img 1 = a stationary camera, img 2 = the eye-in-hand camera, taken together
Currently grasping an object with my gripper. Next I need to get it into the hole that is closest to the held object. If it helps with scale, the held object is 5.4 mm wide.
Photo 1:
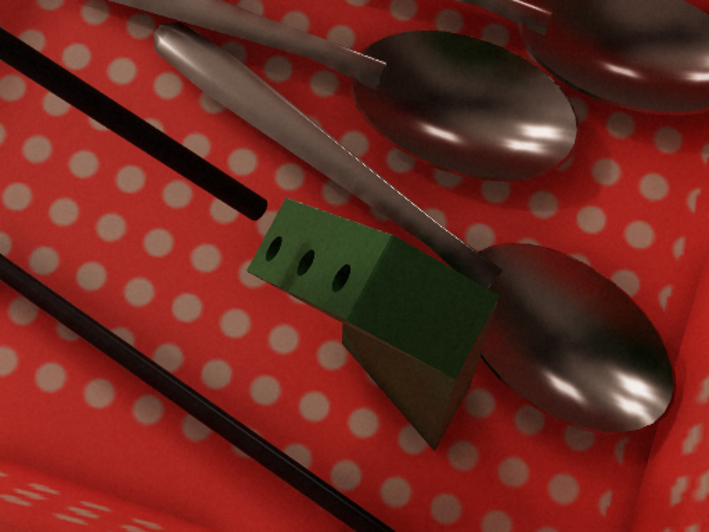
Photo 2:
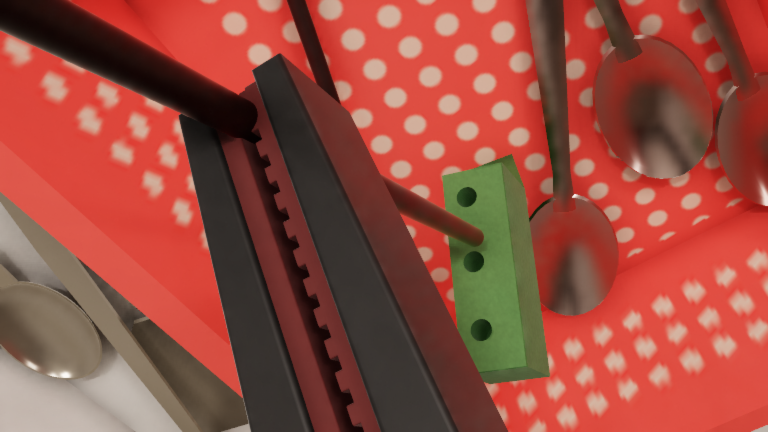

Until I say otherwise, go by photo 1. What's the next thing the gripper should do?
Tilt the object's tail end 3 degrees toward the bottom of the picture and 8 degrees to the far side, pivoting on its leading end. Shift the object 5.0 mm toward the bottom of the picture and 3.1 mm to the near side. Then slide it straight in.
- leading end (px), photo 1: [259, 210]
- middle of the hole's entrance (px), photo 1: [305, 262]
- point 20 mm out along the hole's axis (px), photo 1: [227, 219]
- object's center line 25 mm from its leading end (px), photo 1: [168, 151]
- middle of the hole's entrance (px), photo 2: [473, 261]
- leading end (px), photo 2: [474, 237]
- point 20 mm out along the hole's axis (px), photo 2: [450, 245]
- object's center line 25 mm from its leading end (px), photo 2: [450, 224]
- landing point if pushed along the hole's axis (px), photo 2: [489, 249]
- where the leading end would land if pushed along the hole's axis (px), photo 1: [312, 239]
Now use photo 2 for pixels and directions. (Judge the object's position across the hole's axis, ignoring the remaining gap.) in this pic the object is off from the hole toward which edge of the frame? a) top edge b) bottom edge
a
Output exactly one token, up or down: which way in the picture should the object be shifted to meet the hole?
down
